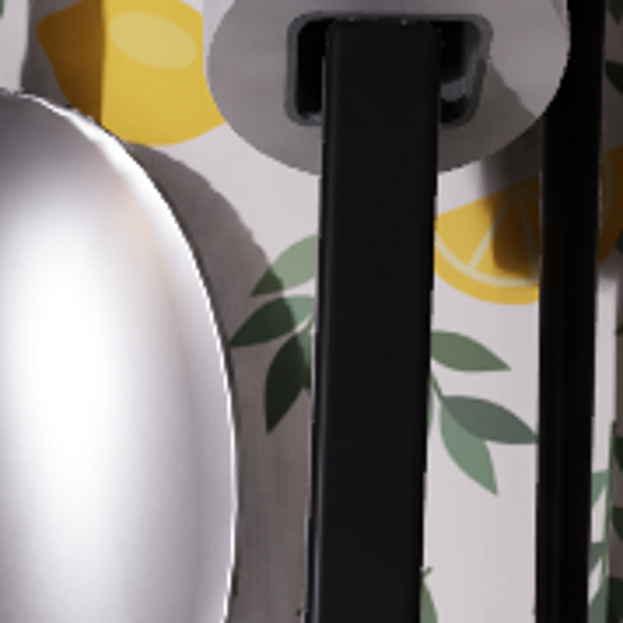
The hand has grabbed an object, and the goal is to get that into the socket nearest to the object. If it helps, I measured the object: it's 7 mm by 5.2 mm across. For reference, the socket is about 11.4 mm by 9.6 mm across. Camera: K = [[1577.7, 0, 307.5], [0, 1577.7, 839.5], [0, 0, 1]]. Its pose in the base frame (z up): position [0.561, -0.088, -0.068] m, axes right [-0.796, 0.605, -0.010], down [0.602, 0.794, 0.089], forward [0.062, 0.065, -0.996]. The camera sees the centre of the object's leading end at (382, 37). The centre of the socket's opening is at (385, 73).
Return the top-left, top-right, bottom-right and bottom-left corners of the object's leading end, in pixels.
(328, 11), (445, 18), (434, 61), (322, 54)
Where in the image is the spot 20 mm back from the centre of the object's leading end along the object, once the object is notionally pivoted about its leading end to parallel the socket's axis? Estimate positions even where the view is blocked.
(391, 335)
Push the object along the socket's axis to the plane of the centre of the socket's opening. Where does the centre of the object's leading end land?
(382, 26)
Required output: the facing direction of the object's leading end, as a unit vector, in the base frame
[-0.63, -0.77, -0.09]
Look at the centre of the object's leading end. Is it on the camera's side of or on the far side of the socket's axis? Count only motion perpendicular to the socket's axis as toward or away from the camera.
camera's side
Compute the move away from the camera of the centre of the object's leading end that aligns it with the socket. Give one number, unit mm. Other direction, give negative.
4.2
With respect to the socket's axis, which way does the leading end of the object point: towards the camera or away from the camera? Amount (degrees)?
12 deg towards
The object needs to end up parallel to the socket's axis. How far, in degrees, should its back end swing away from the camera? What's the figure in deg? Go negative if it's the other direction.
-12
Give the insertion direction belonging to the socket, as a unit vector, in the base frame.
[-0.56, -0.77, -0.29]
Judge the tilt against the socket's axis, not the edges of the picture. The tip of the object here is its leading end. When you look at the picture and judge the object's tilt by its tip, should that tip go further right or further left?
The tip should go further left.
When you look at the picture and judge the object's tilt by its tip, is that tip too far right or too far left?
The tip is too far right.
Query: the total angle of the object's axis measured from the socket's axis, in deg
12
